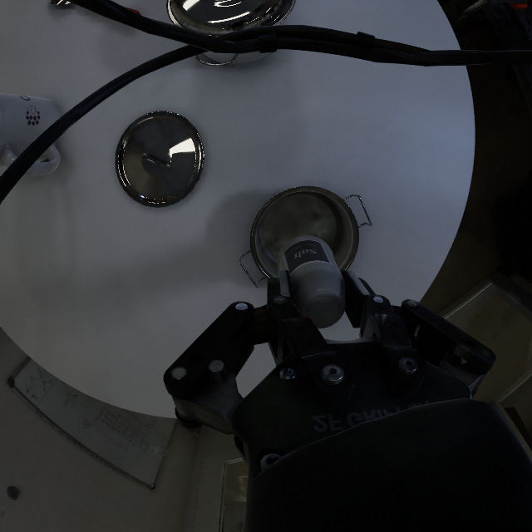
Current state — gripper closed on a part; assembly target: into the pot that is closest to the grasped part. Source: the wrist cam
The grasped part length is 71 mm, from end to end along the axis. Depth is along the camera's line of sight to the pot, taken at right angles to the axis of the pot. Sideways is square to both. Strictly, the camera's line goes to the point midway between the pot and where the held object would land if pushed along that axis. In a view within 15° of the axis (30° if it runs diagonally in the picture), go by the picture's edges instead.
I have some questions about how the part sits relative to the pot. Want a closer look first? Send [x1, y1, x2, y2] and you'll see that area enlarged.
[220, 140, 410, 330]
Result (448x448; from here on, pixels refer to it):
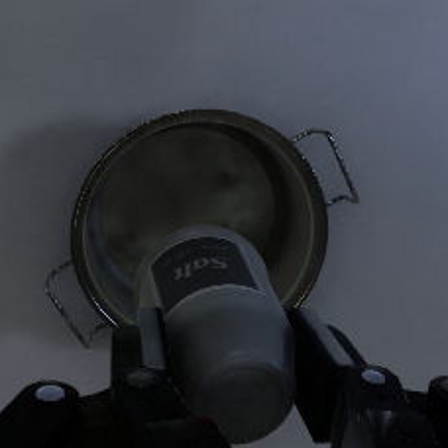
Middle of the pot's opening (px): (203, 241)
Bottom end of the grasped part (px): (201, 288)
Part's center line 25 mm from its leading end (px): (212, 320)
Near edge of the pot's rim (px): (150, 126)
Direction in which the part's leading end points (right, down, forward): [0.00, -0.39, 0.92]
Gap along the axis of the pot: 27.3 mm
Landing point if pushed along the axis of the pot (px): (190, 261)
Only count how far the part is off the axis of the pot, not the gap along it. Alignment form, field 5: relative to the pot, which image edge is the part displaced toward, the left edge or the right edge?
Left edge
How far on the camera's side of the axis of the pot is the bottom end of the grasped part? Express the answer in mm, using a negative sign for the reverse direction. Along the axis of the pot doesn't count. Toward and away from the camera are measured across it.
-5.4
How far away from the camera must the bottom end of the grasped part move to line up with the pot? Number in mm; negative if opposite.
-5.4
